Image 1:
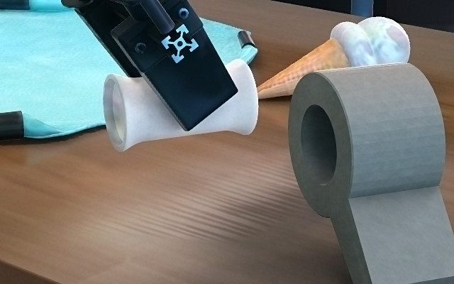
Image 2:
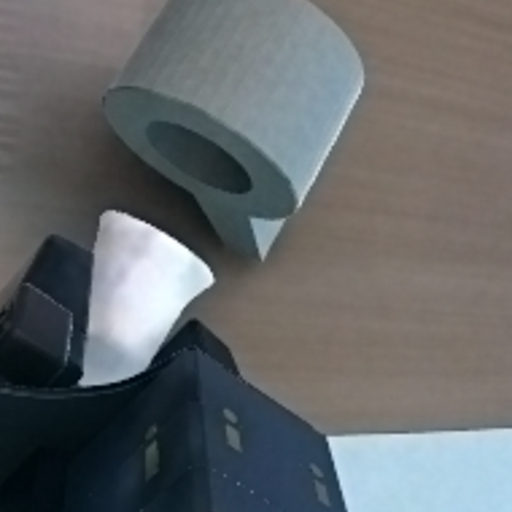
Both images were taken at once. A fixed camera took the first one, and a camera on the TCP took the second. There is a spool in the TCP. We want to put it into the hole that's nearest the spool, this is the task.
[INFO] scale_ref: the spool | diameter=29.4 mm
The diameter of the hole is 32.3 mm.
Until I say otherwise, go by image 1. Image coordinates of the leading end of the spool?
[243, 96]
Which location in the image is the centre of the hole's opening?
[318, 144]
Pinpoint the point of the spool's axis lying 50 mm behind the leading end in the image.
[119, 112]
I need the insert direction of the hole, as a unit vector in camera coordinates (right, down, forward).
[0.93, -0.11, 0.36]
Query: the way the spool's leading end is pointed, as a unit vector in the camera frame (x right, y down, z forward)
[0.93, -0.13, 0.35]
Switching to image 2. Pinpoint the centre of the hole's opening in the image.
[197, 158]
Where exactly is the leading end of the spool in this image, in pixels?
[158, 246]
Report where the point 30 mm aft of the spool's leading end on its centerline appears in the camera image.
[88, 359]
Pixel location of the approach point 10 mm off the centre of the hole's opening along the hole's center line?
[178, 189]
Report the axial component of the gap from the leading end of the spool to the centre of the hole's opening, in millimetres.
31 mm
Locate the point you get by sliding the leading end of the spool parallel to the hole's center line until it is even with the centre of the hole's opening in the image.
[223, 137]
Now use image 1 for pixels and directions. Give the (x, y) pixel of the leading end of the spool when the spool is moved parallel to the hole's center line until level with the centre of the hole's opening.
[315, 88]
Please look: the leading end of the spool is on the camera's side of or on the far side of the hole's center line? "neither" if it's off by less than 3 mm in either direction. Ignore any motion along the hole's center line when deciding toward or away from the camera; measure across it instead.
Camera's side
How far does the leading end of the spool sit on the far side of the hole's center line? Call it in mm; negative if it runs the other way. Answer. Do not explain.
-4
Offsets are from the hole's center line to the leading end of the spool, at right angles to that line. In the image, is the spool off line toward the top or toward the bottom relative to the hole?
Toward the top
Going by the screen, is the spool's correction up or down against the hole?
The correction is down on the screen.
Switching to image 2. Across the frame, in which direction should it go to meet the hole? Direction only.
left
